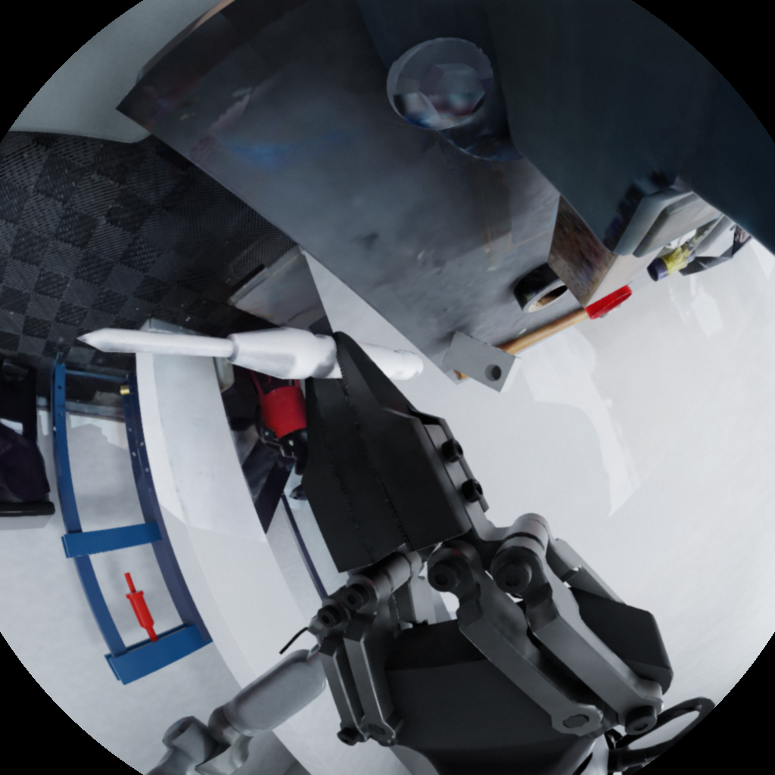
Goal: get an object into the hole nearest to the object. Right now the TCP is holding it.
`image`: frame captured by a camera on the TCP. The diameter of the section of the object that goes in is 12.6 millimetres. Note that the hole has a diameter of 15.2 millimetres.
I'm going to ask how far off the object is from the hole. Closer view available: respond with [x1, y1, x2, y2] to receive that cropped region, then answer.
[300, 250, 520, 470]
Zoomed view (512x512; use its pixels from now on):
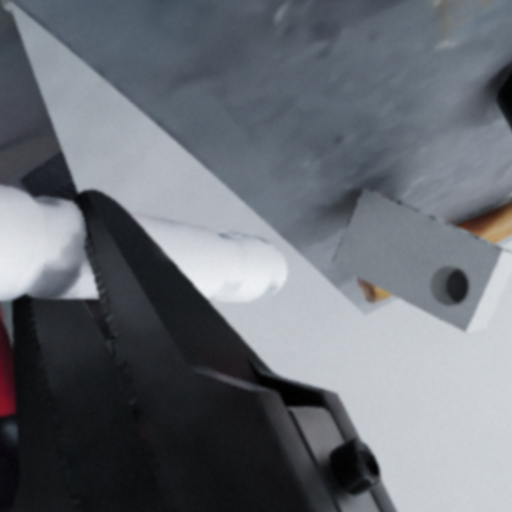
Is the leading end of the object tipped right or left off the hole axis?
left
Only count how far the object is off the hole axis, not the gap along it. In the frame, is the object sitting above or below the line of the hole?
Above
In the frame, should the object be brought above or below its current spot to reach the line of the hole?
Below
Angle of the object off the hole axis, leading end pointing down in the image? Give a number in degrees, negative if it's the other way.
+1
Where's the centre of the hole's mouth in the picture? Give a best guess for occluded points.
[449, 285]
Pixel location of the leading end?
[266, 271]
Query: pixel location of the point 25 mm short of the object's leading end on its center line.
[208, 264]
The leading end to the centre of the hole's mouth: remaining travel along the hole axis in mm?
Hard to tell from nearly end-on: probably 127 to 156 mm. A look from the side would help.
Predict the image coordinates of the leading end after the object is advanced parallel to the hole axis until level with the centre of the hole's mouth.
[449, 280]
